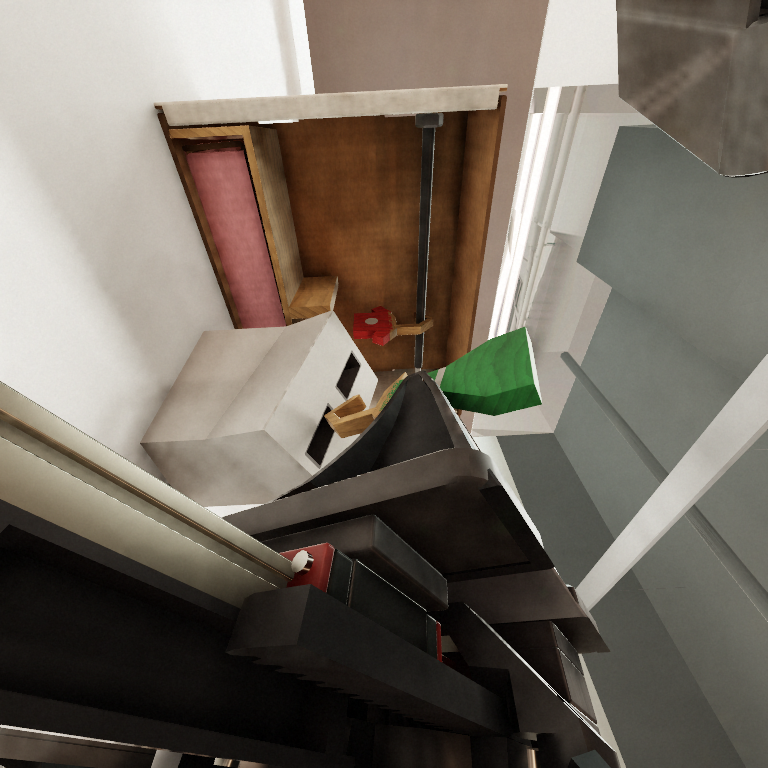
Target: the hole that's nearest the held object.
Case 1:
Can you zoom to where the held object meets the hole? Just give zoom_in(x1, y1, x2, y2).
zoom_in(270, 300, 510, 540)
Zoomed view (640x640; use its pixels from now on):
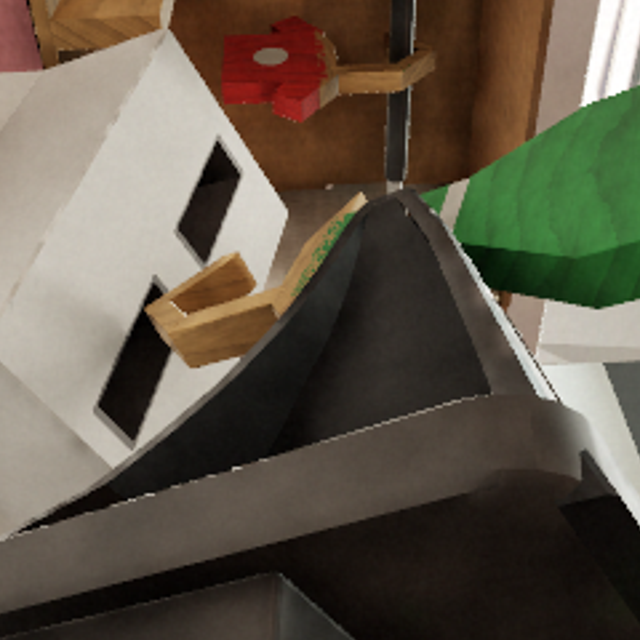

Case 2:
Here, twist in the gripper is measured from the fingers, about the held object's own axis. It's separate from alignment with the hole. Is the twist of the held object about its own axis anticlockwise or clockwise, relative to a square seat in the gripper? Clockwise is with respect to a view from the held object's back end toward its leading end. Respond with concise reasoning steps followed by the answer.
Across its leading end, its midline runs from (144, 308) to (166, 342)
Square in the fingers, that would run from (141, 311) to (167, 338)
So it's rolled about 15° clockwise
Answer: clockwise

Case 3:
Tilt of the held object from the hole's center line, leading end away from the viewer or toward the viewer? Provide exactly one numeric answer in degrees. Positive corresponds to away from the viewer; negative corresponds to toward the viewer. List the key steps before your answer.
If it were straight, the held object would be seen about 52° from end-on
It's seen about 51° from end-on
Its back end leans 52 - 51 = 1° toward the viewer, so its leading end points away from the viewer
Answer: 1

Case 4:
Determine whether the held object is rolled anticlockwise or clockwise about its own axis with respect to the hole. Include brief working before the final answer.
Across its leading end, its midline runs from (144, 308) to (166, 342)
Matched to the hole, that would run from (141, 311) to (167, 338)
So it's rolled about 15° clockwise
Answer: clockwise

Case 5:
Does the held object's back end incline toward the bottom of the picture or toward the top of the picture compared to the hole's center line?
up

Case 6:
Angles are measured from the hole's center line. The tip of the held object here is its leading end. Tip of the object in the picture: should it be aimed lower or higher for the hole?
higher

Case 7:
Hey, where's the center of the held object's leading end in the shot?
(155, 325)

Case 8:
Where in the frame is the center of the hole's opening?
(144, 358)

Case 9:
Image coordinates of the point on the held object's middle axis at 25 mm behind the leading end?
(281, 286)

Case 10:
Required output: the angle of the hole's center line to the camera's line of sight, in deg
51

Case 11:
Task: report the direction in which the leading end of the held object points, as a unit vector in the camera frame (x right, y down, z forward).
[-0.84, 0.29, 0.47]

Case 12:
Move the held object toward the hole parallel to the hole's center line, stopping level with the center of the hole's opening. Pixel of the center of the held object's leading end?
(140, 327)

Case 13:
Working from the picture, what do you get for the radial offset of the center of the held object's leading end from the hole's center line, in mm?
5.1
